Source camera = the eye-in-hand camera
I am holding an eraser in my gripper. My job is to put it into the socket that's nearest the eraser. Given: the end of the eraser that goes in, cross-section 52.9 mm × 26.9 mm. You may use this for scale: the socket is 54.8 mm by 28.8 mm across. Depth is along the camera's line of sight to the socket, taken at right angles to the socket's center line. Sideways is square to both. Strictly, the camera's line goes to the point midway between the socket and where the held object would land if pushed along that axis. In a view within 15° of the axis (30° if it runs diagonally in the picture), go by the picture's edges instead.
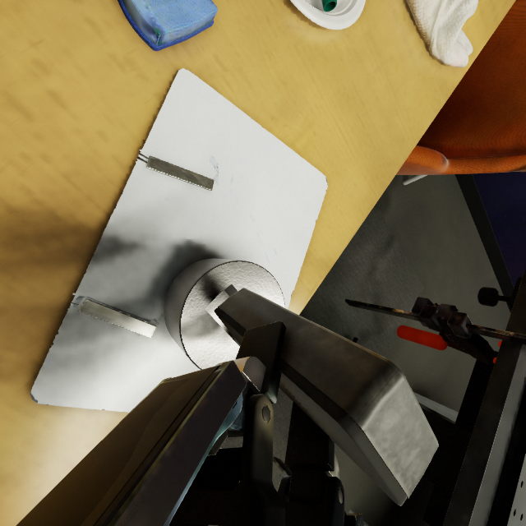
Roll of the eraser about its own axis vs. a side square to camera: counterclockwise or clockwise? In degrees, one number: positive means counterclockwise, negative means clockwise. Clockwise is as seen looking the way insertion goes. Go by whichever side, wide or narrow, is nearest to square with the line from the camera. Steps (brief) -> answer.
Across its leading end, its midline runs from (231, 333) to (257, 310)
Square to the camera, that would run from (233, 336) to (255, 307)
So it's rolled about 14° clockwise
=> -14
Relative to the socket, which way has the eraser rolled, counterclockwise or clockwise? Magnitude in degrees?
Clockwise, 4°
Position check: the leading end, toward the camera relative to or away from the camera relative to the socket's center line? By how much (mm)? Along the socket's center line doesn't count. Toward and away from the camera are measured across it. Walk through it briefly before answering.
Leading end at (244, 322), socket at (238, 318)
Gap along the axis ≈ 18.9 mm
Pushed straight in, it lands at (233, 316)
Its miss has a component of 5.2 px toward the camera
Scale that way ≈ 1.08 px/mm
Offset = 5.2 / 1.08 = 4.8 mm
=> Toward, 4.8 mm
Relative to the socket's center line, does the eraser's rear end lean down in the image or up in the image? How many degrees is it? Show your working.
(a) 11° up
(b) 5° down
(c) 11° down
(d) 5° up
Leading end at (244, 322)
50 mm back along its center line: (279, 348)
If it were straight, that would be at (283, 341)
The difference has a component of 8.2 px down in the image
At about 1.76 px/mm, that's 8.2 / 1.76 = 4.7 mm
Its rear end leans asin(4.7 / 50) = 5° that way, so its leading end points up in the image
=> b
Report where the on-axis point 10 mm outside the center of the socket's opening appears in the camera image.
(244, 321)
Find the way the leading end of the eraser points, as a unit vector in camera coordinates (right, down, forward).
[-0.46, -0.12, 0.88]
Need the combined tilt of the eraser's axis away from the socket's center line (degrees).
5°
